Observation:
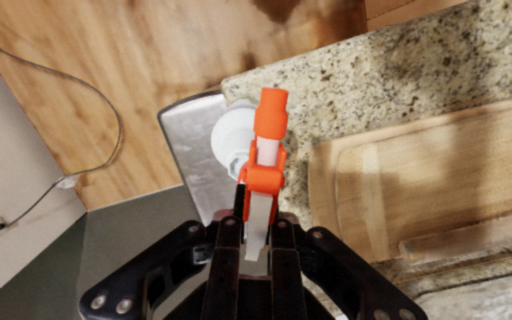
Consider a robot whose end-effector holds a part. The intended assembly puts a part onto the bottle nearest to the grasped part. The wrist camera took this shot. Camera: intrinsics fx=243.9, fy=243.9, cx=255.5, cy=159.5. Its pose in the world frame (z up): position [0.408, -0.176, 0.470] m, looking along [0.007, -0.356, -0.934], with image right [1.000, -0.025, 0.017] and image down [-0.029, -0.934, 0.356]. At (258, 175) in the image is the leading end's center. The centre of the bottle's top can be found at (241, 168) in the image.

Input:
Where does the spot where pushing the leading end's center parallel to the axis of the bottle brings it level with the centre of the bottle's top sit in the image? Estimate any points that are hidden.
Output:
(257, 166)
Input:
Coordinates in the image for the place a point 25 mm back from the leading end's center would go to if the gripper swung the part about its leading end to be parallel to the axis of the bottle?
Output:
(258, 189)
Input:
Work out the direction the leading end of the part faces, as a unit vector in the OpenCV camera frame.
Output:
[0.02, -0.36, 0.93]
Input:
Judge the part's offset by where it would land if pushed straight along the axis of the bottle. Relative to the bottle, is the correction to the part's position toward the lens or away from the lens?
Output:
Away from the lens
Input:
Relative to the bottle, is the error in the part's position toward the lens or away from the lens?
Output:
Toward the lens
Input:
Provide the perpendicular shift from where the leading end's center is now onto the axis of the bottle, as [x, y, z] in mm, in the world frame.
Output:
[-15.0, -2.1, 0.0]
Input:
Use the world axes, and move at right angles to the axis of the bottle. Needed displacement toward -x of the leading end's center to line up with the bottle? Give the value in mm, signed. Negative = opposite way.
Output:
15
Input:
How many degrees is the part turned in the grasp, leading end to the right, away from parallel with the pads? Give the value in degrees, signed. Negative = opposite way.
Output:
1
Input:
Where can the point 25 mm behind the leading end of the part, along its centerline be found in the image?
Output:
(257, 189)
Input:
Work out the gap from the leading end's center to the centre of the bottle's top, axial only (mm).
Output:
22
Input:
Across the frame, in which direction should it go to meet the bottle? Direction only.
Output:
left
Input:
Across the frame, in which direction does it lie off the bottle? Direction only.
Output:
right
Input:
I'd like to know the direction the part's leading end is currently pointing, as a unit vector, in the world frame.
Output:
[0.04, 0.00, -1.00]
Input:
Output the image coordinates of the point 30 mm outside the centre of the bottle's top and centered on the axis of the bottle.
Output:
(240, 182)
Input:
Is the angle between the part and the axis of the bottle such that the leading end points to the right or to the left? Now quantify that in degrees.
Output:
2 deg right
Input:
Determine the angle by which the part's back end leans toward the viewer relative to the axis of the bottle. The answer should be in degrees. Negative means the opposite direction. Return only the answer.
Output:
0
